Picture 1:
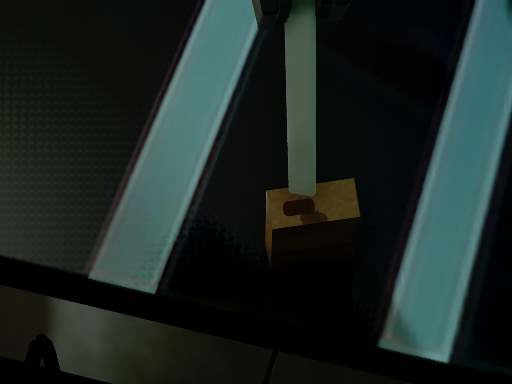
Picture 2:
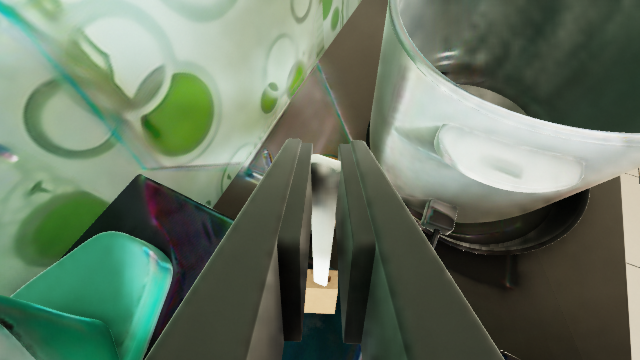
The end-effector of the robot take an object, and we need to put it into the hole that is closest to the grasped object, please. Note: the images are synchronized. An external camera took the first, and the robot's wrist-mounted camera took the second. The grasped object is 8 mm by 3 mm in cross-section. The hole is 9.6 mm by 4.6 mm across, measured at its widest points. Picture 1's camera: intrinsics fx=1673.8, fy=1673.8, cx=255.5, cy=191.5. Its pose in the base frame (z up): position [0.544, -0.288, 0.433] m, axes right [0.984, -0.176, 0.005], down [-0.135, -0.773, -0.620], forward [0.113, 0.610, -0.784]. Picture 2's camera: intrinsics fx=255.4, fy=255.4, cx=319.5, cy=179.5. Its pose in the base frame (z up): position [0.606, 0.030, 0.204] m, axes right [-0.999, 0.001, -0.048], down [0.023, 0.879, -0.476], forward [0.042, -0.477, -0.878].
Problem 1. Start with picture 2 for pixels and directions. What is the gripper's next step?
Swing the object's tail end 15° away from the camera, pivoting on its leading end. Twist it 20° counterclockwise, as seen from its tail end. Shift the object 1.4 mm right and 4.1 mm away from the camera. Then push it straight in.
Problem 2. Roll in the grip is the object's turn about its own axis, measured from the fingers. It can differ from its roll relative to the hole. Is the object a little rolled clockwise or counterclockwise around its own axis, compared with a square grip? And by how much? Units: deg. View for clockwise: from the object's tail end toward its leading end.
Clockwise, 21°
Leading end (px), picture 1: [302, 190]
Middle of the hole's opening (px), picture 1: [298, 207]
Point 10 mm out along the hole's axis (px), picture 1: [299, 198]
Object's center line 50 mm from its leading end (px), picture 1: [301, 95]
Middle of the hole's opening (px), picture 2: [323, 278]
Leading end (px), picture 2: [320, 281]
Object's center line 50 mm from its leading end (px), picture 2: [321, 250]
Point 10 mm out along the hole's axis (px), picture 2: [323, 268]
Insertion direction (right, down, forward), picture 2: [-0.03, 0.78, 0.63]
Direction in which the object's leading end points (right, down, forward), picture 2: [-0.01, 0.58, 0.81]
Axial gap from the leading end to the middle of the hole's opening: 3.3 mm
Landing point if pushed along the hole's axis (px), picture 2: [320, 284]
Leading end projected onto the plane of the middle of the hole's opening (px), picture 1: [301, 193]
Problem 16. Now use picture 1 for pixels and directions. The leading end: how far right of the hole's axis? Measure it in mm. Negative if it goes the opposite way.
0.5
